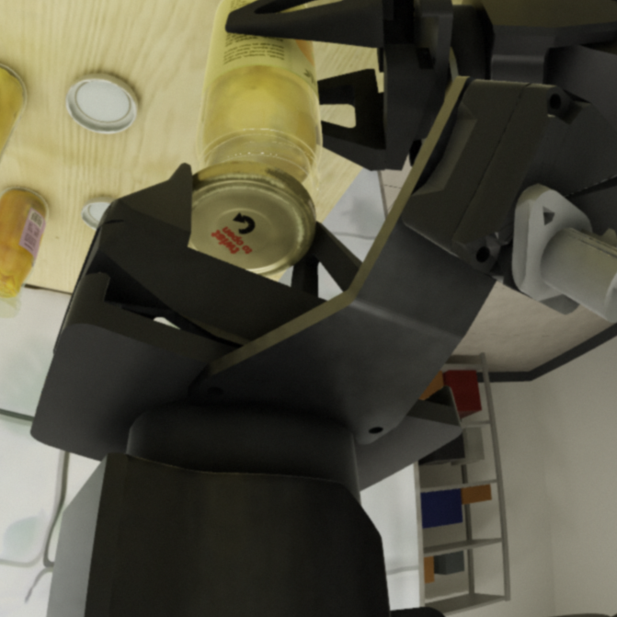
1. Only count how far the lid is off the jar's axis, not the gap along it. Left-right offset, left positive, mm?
5.1 mm
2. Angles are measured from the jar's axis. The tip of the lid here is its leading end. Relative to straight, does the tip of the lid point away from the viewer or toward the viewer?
away
